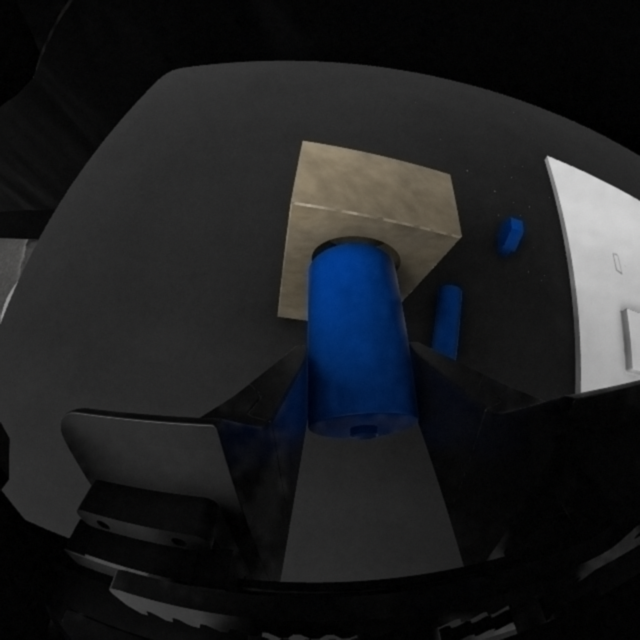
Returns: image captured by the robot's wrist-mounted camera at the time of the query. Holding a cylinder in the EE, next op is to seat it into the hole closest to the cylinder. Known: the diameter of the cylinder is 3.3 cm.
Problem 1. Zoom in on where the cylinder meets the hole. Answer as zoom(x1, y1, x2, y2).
zoom(140, 160, 510, 530)
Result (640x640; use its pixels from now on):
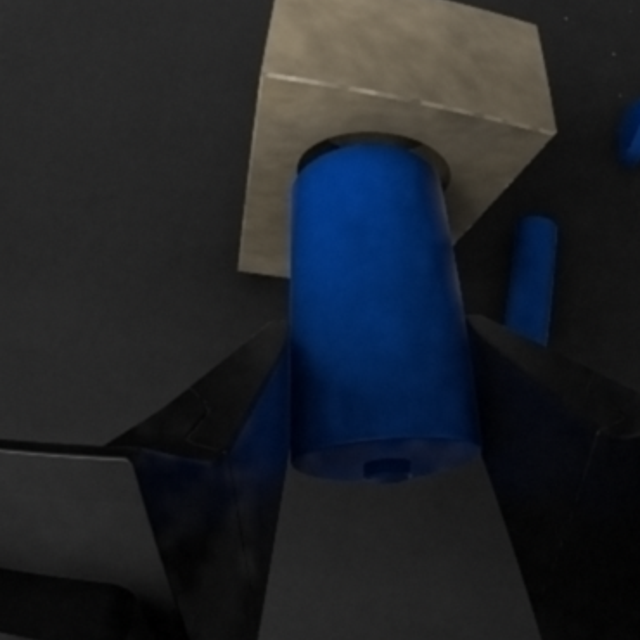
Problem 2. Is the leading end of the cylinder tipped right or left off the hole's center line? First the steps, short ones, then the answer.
Leading end at (365, 195)
50 mm back along its center line: (383, 418)
If it were straight, that would be at (351, 427)
The difference has a component of 31.2 px right
At about 5.45 px/mm, that's 31.2 / 5.45 = 5.7 mm
Its back end leans asin(5.7 / 50) = 7° that way, so its leading end points left
So: left
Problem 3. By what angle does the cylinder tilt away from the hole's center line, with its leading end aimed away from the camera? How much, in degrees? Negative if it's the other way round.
10
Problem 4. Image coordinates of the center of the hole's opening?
(373, 177)
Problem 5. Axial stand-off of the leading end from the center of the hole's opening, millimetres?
4.4 mm
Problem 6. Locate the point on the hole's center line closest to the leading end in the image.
(372, 194)
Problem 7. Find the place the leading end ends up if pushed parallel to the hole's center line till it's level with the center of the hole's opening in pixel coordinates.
(366, 177)
